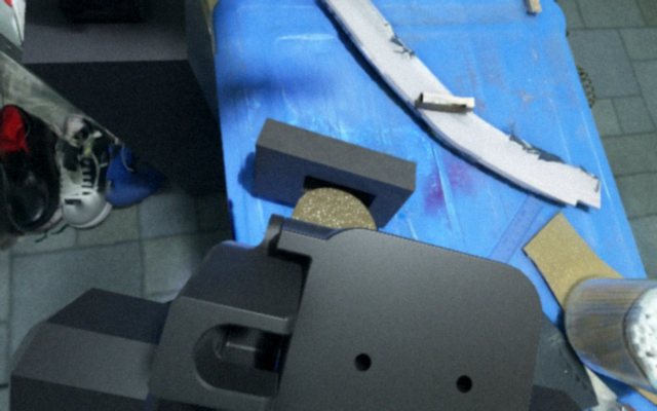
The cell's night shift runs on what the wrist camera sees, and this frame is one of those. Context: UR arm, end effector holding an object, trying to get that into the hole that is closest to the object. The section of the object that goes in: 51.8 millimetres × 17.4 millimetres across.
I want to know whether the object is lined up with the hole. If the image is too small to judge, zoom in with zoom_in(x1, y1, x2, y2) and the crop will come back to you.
zoom_in(260, 130, 400, 270)
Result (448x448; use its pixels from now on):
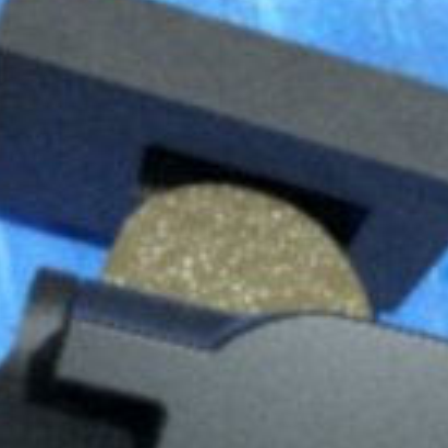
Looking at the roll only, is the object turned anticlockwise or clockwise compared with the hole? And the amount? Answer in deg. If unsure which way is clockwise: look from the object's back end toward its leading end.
0°
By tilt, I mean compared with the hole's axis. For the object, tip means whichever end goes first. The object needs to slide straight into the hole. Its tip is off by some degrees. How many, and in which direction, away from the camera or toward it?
4 degrees, away from the camera.
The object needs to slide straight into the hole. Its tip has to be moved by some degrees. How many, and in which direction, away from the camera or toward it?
4 degrees, toward the camera.
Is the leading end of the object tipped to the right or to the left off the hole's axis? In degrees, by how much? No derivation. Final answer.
0°
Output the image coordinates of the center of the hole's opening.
[249, 201]
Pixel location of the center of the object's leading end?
[247, 210]
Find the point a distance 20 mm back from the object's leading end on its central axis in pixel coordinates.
[233, 276]
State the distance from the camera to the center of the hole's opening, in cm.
24.2 cm
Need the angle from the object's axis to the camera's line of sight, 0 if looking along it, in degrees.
51°
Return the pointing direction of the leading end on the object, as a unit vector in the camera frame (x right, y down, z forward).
[0.17, -0.78, 0.60]
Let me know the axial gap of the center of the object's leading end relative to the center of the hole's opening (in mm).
3.9 mm
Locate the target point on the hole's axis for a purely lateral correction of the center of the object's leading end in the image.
[246, 214]
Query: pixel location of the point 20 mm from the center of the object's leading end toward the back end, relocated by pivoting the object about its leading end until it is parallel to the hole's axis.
[232, 279]
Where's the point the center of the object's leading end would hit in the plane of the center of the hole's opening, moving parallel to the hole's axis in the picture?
[249, 197]
